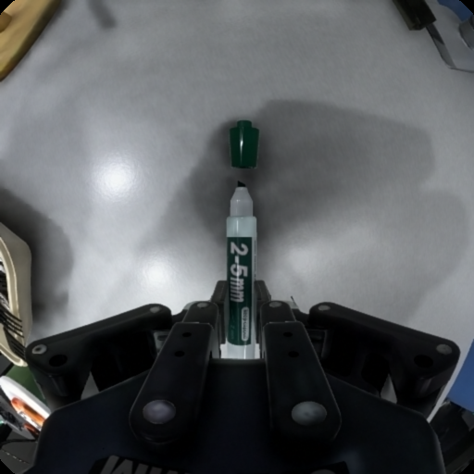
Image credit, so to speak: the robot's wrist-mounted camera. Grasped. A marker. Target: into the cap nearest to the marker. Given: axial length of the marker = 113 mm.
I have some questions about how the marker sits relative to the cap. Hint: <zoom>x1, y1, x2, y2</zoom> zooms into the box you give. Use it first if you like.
<zoom>190, 140, 290, 240</zoom>
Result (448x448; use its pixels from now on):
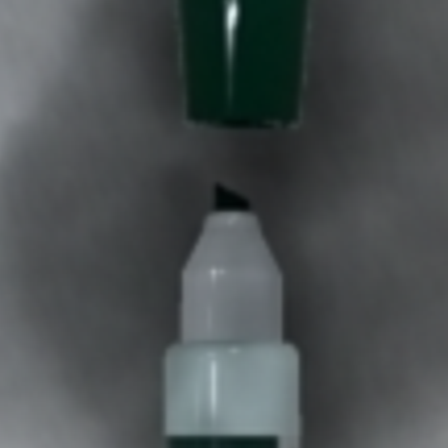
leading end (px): (225, 183)
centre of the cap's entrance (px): (243, 124)
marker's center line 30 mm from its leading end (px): (225, 409)
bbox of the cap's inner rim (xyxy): [192, 121, 293, 127]
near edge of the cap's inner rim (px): (243, 121)
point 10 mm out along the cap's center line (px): (242, 199)
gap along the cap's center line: 7.9 mm
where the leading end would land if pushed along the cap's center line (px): (225, 124)
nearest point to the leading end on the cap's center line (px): (242, 183)
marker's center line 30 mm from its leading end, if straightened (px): (223, 403)
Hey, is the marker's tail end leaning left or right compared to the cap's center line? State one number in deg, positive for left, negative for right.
-0.6
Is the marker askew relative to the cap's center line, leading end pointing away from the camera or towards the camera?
away
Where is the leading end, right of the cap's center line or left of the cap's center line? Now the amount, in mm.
left, 2.3 mm
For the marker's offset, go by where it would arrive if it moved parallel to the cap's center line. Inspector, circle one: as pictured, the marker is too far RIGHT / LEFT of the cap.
Left
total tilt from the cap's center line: 14.3 deg
